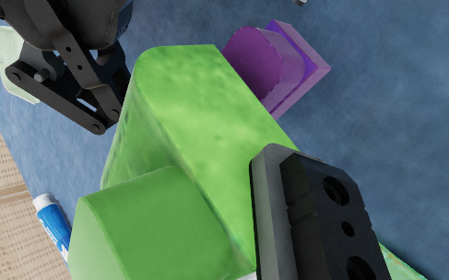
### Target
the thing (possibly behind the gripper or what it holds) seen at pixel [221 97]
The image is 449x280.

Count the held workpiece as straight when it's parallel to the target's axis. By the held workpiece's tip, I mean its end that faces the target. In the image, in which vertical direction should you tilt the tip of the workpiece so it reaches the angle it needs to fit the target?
Down
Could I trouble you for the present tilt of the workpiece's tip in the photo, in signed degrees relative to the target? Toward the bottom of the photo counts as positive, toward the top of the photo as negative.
-3°
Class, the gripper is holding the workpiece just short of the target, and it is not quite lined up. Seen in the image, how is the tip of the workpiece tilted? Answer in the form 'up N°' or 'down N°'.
up 3°
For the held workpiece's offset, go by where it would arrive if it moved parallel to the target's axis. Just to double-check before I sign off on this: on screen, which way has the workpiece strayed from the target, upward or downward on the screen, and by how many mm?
Downward, 27.7 mm
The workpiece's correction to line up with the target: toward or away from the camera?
Away
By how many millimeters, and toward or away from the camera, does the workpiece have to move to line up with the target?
6.2 mm away from the camera.
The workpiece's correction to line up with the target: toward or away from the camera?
Away
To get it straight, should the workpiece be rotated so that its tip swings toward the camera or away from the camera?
Away from the camera
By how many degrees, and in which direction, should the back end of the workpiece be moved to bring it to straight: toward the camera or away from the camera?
8°, toward the camera
